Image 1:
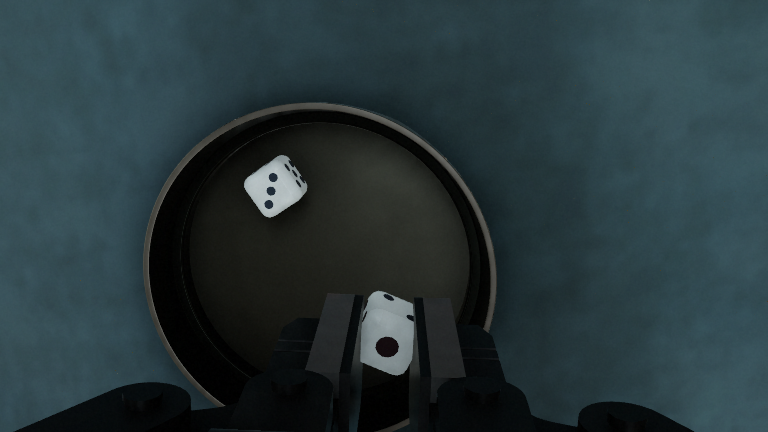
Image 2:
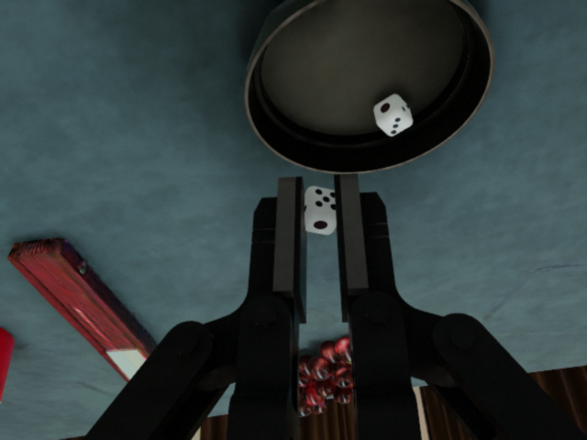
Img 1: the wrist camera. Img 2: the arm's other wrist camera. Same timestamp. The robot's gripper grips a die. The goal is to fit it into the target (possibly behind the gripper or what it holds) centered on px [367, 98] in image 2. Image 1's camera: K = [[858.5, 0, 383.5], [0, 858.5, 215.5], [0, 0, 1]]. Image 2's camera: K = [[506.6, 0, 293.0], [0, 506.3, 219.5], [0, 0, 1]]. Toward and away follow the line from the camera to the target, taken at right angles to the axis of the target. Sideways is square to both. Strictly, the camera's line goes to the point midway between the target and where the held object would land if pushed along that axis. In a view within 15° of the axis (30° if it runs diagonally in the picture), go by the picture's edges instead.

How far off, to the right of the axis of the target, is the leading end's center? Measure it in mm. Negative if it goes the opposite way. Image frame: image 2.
-20.0
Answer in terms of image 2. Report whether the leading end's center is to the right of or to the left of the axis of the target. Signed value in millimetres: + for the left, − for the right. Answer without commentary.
20.0
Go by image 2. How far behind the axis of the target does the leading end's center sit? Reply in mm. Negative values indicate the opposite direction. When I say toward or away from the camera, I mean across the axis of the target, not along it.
3.6
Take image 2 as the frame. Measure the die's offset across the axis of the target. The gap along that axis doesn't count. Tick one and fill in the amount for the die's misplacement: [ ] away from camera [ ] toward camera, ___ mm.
Away from camera, 3.6 mm
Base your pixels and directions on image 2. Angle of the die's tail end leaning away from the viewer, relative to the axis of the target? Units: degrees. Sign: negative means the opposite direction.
-6
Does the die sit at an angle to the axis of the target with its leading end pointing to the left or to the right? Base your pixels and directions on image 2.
right
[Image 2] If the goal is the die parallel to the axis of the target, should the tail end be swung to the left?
no
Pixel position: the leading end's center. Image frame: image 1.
(388, 318)
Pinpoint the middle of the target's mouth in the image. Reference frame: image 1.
(316, 281)
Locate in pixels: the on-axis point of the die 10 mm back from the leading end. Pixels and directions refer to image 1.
(387, 344)
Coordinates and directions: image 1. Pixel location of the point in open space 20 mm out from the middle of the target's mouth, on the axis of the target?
(300, 312)
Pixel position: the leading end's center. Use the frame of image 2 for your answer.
(319, 196)
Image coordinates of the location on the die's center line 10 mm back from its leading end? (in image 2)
(320, 222)
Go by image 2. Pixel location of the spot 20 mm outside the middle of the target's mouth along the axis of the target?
(376, 142)
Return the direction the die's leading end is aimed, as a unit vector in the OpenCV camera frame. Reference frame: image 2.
[0.02, -0.79, 0.62]
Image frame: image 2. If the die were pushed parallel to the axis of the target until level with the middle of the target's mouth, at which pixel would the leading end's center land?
(310, 116)
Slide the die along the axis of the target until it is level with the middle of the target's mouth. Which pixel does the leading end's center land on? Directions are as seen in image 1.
(401, 264)
